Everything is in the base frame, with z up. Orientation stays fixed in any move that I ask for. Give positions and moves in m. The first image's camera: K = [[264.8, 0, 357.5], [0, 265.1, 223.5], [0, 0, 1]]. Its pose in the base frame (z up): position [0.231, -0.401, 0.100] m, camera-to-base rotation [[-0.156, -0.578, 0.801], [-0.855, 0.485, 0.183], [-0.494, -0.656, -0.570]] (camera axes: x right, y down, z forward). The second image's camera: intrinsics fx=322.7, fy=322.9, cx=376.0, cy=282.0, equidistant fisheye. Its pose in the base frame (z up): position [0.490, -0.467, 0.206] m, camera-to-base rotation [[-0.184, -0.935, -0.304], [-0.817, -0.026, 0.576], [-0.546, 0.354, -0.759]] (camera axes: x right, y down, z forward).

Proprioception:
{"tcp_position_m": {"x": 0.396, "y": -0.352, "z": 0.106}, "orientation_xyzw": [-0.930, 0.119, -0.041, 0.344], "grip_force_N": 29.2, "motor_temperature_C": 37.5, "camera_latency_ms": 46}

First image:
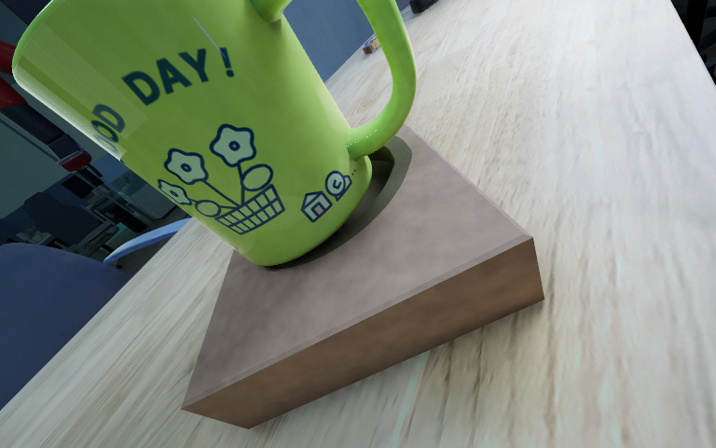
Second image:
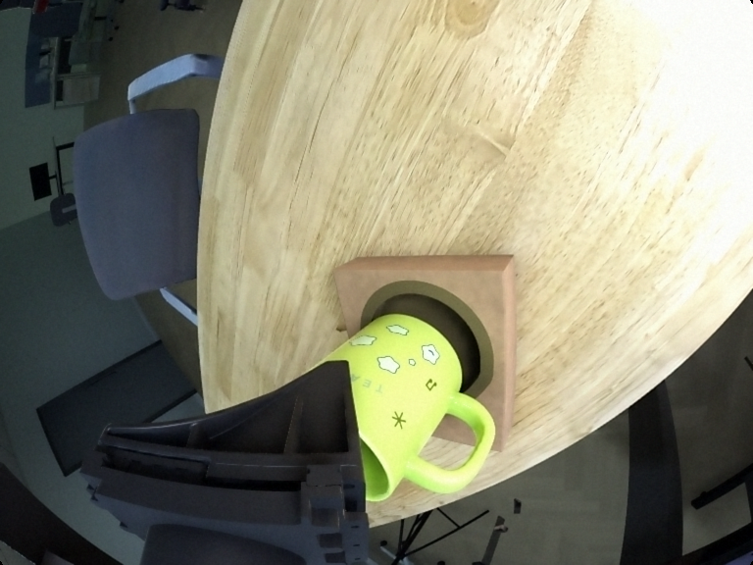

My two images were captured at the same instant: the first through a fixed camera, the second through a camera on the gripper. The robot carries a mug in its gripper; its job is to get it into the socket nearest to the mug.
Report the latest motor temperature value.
37.5 C
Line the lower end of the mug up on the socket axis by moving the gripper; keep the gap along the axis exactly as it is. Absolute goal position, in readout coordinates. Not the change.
{"x": 0.406, "y": -0.361, "z": 0.106}
